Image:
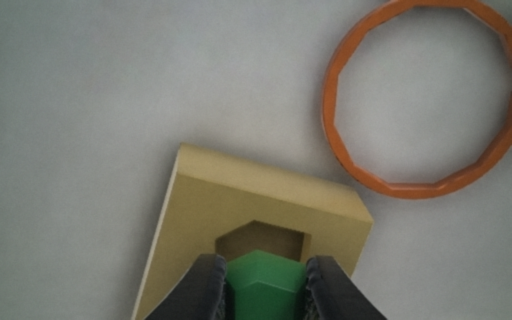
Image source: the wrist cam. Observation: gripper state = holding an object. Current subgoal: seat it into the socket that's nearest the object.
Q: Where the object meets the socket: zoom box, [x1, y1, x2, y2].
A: [170, 110, 380, 320]
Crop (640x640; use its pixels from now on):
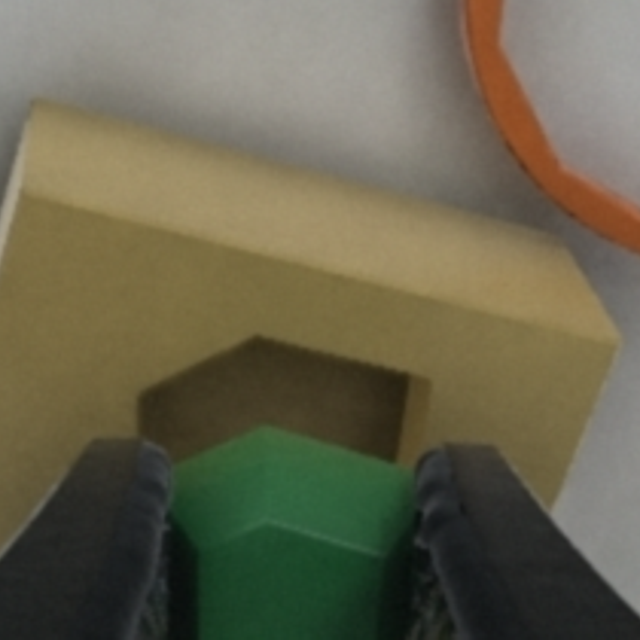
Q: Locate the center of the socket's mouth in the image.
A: [276, 462]
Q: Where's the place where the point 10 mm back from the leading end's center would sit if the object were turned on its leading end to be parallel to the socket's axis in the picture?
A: [298, 600]
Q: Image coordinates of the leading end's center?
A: [285, 521]
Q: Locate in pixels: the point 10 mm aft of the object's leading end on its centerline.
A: [285, 579]
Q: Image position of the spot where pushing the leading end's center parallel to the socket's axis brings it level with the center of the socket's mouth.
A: [275, 465]
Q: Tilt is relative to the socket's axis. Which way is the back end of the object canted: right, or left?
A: It's canted left.
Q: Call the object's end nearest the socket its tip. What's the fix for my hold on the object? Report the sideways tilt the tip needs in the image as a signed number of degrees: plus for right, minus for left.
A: -4°
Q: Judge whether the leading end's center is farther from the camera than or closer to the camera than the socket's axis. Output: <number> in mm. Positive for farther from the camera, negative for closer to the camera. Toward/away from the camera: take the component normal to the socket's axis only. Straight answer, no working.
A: 0.3
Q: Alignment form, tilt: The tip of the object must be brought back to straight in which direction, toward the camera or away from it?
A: The tip must be brought back 10° toward the camera.
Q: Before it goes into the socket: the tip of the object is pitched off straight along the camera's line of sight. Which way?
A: Away from the lens
